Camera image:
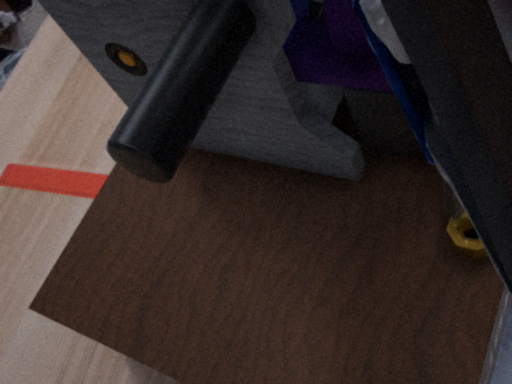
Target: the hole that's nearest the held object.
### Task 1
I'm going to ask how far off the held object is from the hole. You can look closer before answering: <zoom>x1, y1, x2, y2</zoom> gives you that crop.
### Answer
<zoom>400, 160, 500, 260</zoom>
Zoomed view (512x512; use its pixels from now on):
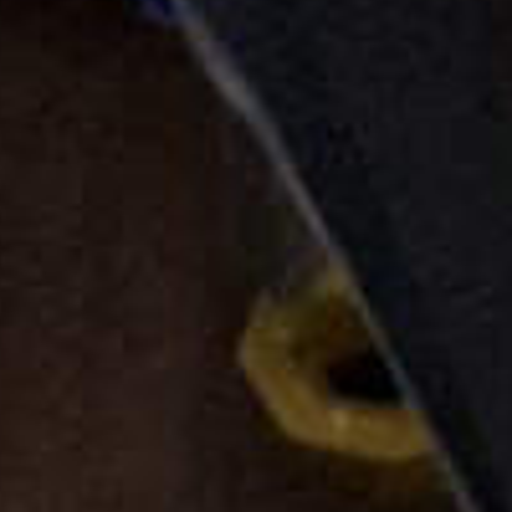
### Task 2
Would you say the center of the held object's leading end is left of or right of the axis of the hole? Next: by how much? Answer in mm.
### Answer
4.9 mm left
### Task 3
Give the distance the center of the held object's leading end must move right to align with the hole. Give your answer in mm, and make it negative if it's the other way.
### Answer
4.9
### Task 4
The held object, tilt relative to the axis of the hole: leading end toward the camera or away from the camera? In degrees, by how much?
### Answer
0 deg
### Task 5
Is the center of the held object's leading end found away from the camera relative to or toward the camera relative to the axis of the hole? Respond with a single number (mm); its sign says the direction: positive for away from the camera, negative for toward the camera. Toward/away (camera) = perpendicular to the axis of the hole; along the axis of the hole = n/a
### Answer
3.1
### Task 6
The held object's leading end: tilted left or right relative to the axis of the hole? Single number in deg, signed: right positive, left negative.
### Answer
-1
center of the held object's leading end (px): (290, 296)
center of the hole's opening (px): (374, 343)
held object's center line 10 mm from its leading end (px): (285, 223)
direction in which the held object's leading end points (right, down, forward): [0.33, 0.50, 0.80]
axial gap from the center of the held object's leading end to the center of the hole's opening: 1.1 mm
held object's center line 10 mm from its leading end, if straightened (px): (283, 223)
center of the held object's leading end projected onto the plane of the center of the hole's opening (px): (290, 304)
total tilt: 1 deg
